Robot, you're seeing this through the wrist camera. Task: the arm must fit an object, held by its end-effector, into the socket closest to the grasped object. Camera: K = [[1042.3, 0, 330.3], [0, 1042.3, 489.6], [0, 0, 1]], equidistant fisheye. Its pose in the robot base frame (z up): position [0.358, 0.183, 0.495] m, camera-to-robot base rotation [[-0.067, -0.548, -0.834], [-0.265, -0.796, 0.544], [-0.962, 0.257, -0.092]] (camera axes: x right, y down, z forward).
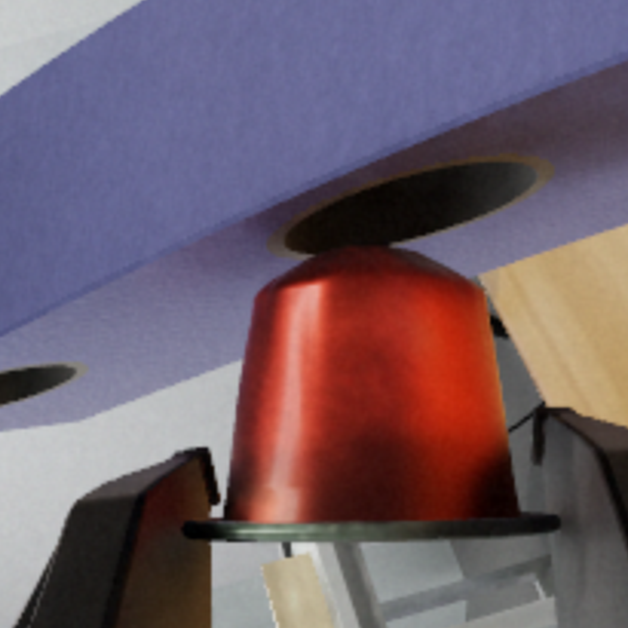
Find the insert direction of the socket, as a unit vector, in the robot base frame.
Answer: [0.55, 0.84, 0.00]
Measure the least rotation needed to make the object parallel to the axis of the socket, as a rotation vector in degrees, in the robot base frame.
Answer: [12, -8, 1]
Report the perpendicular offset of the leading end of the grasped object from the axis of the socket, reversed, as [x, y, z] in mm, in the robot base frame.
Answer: [-2.8, 1.8, -6.6]
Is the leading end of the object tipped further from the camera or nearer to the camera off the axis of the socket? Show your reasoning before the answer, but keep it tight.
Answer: If it were straight, the object would be seen about 78° from end-on
It's seen about 77° from end-on
Its back end leans 78 - 77 = 1° nearer to the camera, so its leading end points further from the camera
So: further
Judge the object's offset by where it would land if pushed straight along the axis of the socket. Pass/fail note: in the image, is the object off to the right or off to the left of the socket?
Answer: Off to the left
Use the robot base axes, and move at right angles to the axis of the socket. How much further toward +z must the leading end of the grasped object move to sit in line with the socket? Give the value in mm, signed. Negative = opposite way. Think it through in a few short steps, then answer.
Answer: Move to the right ≈ 5.8 mm, along [0.18, -0.12, -0.98]
Move further from the camera ≈ 4.6 mm, along [-0.82, 0.54, -0.21]
z: 5.8 × -0.98 + 4.6 × -0.21 = -6.6 mm
So: -6.6
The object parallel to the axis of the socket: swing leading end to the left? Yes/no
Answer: yes
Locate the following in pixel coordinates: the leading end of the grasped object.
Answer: (366, 258)
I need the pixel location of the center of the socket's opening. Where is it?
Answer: (411, 210)
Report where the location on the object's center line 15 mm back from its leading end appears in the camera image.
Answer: (369, 407)
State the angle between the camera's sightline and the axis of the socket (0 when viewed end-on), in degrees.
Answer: 76
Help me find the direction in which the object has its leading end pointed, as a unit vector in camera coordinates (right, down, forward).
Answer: [-0.02, -1.00, 0.00]
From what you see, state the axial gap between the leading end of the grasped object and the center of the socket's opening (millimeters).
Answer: 4.6
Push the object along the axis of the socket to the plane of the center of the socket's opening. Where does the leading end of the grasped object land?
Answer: (354, 215)
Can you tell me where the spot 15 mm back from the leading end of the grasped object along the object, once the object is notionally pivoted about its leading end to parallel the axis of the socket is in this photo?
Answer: (406, 402)
